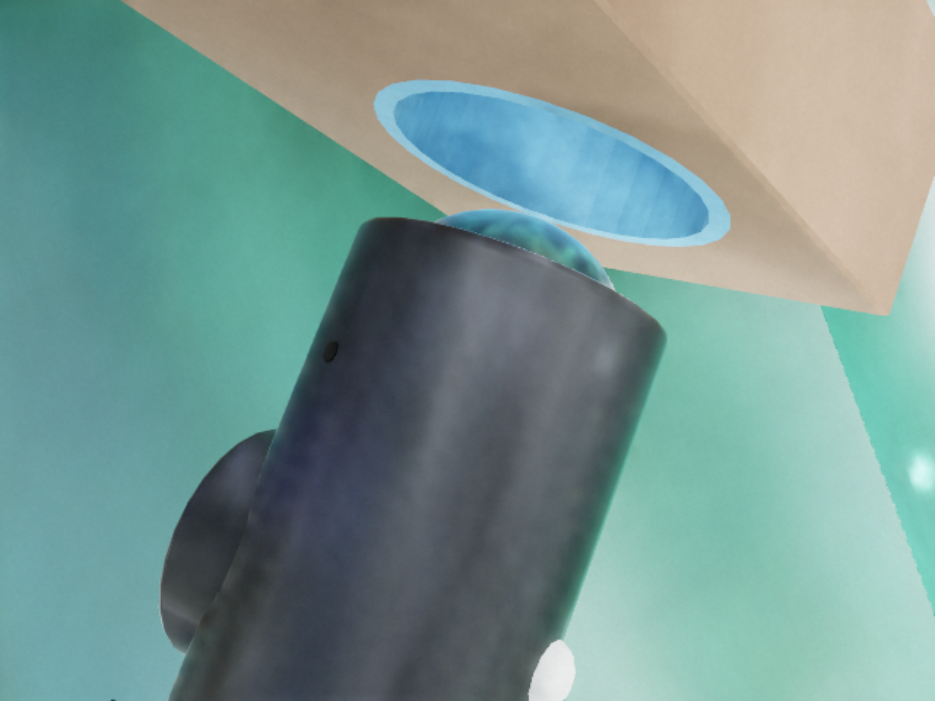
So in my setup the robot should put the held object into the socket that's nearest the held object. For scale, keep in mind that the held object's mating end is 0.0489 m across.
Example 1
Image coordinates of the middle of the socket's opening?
(548, 172)

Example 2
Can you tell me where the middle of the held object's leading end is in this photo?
(536, 223)

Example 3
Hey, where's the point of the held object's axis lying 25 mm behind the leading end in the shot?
(478, 376)

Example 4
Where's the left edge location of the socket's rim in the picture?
(393, 115)

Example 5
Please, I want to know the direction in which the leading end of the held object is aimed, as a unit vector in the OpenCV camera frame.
[0.35, -0.93, 0.13]

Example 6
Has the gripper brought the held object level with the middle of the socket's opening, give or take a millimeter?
no

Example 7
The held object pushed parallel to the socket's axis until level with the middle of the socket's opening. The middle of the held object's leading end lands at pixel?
(561, 154)

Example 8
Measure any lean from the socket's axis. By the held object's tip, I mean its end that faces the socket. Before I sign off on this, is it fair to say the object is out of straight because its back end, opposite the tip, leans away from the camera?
No

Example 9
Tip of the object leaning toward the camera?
No

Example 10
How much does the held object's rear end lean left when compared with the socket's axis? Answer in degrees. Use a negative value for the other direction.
1

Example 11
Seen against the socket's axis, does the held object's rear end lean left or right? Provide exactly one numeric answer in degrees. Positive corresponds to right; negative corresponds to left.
-1

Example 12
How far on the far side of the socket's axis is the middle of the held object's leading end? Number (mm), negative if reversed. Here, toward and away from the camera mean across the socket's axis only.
-11

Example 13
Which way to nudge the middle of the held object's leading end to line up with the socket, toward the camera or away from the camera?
away
